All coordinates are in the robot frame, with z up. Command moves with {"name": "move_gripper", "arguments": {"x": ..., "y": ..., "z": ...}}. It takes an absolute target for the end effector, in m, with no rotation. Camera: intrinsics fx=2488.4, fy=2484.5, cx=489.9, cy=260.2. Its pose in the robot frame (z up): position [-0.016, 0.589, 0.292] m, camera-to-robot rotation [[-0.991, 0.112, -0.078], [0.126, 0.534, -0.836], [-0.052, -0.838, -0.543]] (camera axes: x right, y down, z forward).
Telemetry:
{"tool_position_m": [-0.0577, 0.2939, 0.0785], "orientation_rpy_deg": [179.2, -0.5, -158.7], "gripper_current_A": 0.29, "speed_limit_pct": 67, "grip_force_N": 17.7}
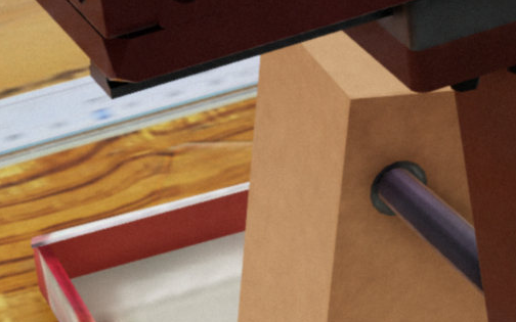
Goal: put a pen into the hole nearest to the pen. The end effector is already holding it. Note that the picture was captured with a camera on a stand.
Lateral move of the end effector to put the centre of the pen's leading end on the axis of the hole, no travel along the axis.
{"name": "move_gripper", "arguments": {"x": -0.0590, "y": 0.2935, "z": 0.0767}}
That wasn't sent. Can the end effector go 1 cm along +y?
{"name": "move_gripper", "arguments": {"x": -0.0577, "y": 0.3039, "z": 0.0785}}
